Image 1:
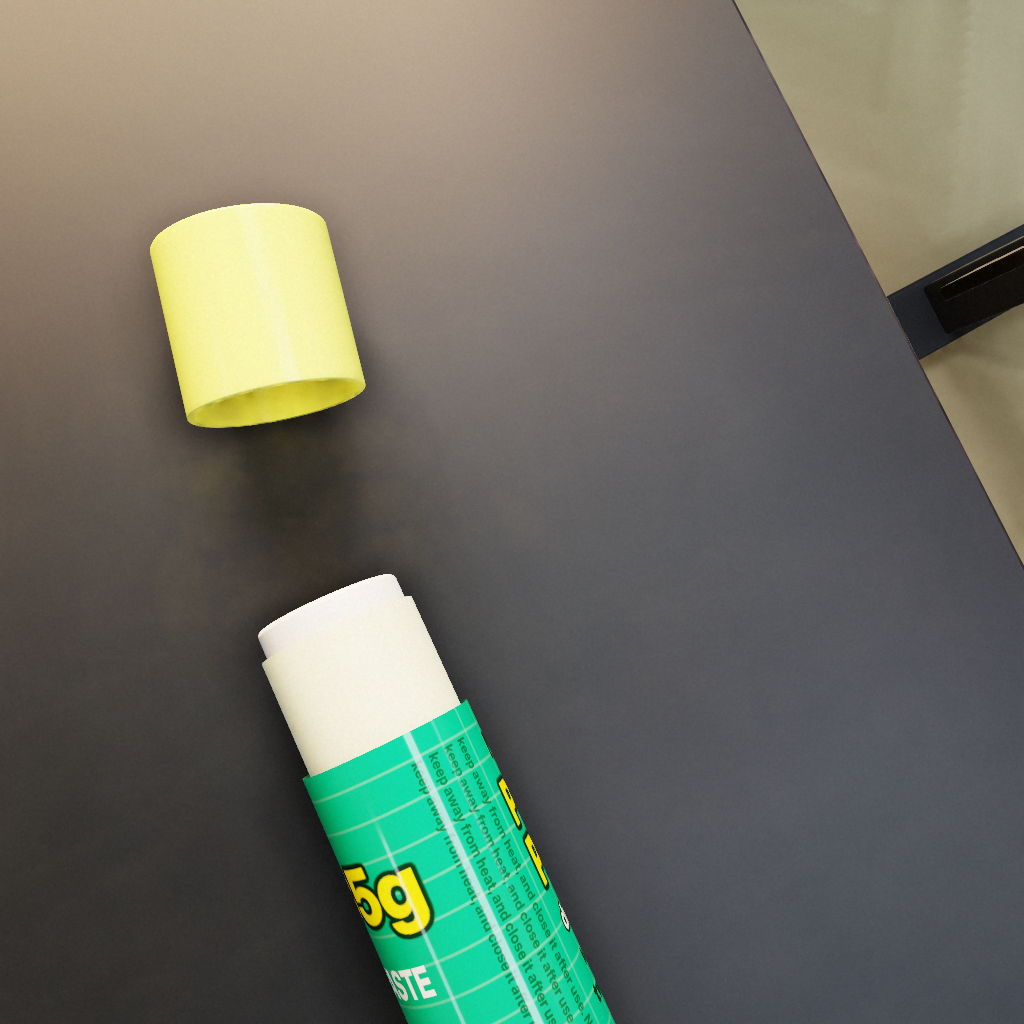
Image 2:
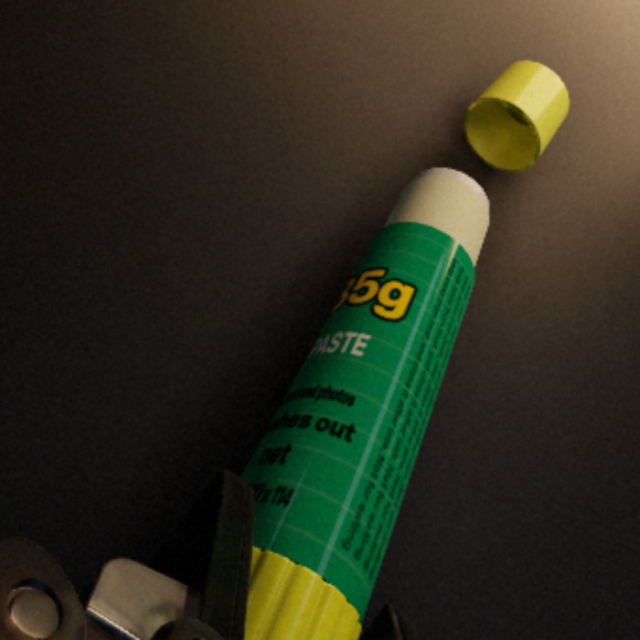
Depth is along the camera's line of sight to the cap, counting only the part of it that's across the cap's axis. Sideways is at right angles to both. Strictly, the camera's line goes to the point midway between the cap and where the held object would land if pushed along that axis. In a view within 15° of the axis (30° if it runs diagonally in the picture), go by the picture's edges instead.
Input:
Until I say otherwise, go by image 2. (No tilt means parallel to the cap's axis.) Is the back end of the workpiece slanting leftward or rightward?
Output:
It slants rightward.
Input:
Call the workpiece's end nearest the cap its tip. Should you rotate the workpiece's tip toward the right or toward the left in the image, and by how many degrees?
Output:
Toward the right, 12°
